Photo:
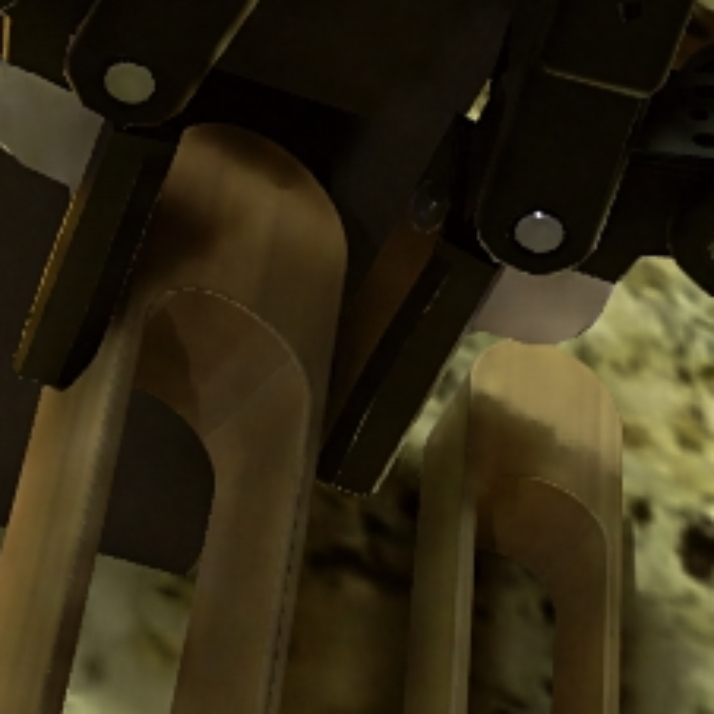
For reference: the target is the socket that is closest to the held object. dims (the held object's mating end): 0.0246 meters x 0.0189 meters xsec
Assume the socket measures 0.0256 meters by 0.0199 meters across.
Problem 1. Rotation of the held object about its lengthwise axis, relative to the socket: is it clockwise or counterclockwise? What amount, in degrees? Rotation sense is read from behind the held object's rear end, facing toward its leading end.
clockwise, 12.5°
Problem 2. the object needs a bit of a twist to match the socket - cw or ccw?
ccw
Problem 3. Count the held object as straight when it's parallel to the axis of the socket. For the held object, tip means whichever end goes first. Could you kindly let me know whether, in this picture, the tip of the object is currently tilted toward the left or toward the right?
The tip is tilted toward the right.
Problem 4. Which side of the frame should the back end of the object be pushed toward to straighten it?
Right
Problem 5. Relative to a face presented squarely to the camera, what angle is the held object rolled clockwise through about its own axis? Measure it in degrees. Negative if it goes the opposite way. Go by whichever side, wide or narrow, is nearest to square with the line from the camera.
24.7
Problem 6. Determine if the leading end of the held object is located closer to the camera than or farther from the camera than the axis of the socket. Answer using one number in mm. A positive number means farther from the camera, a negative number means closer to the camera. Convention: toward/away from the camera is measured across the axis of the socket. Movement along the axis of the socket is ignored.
1.6
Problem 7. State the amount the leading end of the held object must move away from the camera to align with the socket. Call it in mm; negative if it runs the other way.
-1.6
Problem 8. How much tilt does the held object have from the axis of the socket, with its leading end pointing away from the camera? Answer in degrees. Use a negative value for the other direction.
1.6
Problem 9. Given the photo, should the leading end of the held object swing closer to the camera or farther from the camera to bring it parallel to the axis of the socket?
closer
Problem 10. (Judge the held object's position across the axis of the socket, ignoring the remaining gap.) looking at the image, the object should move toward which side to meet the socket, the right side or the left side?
the right side
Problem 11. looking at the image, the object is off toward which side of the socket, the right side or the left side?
the left side
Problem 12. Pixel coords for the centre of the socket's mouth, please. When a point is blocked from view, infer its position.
x=255, y=149
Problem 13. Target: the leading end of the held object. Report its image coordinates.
x=227, y=183
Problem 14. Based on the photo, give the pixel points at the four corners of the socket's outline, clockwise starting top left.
x=180, y=57, x=390, y=124, x=325, y=235, x=123, y=172
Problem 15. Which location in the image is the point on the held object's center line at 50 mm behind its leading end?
x=158, y=520
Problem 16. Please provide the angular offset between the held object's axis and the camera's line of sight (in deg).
43.3°
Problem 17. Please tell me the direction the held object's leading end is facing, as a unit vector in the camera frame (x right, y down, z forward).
[0.10, -0.62, 0.78]
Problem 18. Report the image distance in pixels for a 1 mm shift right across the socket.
8.6
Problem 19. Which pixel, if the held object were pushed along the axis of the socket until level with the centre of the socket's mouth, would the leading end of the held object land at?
x=230, y=156
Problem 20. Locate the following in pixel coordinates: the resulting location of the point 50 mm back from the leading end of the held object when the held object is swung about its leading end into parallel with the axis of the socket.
x=193, y=533
